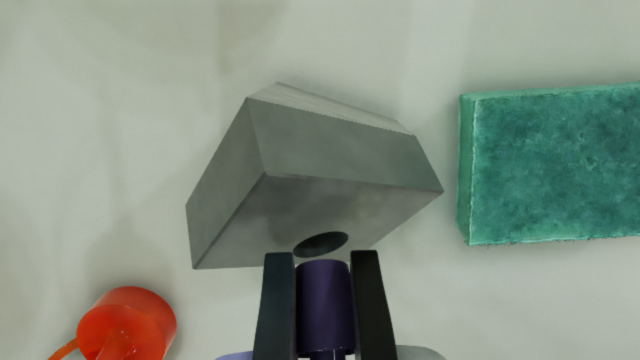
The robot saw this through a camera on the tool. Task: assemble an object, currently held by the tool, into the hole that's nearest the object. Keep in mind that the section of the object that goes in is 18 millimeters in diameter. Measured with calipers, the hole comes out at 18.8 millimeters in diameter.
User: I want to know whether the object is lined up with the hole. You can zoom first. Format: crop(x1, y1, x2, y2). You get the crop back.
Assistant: crop(210, 140, 430, 360)
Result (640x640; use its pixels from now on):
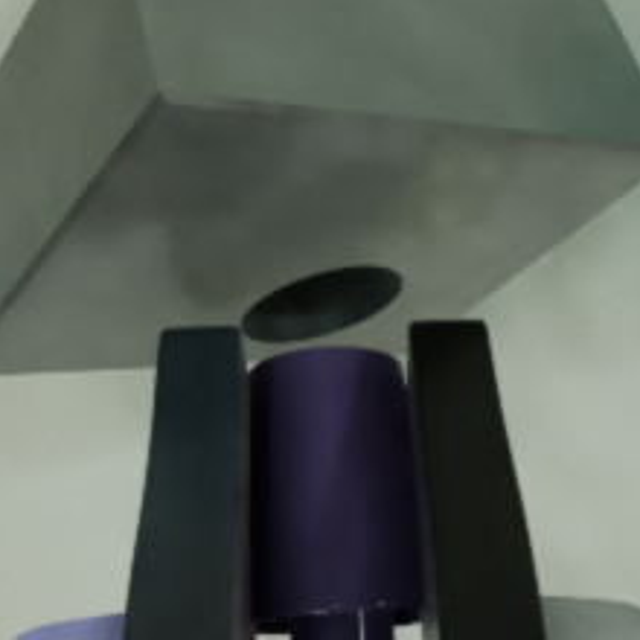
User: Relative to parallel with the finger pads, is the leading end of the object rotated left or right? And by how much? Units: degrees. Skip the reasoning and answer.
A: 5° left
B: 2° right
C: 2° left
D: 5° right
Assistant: C
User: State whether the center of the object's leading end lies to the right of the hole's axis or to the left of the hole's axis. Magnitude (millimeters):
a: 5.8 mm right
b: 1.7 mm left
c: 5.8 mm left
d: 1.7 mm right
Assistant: b
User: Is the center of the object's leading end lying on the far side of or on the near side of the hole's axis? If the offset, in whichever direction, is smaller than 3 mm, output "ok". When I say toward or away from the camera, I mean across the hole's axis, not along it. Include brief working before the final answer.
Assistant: Leading end at (324, 370), hole at (322, 306)
Gap along the axis ≈ 10.2 mm
Pushed straight in, it lands at (297, 278)
Its miss has a component of 33.7 px to the near side
Scale that way ≈ 3.46 px/mm
Offset = 33.7 / 3.46 = 9.7 mm
Final answer: Near side
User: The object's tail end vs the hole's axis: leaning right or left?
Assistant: Left
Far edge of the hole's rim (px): (330, 333)
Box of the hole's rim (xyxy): [240, 265, 402, 342]
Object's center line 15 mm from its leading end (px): (335, 529)
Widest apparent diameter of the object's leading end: 157 px
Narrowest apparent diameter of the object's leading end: 47 px
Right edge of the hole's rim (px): (403, 281)
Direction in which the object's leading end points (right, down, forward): [-0.06, -0.86, 0.50]
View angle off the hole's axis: 69°
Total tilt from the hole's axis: 12°
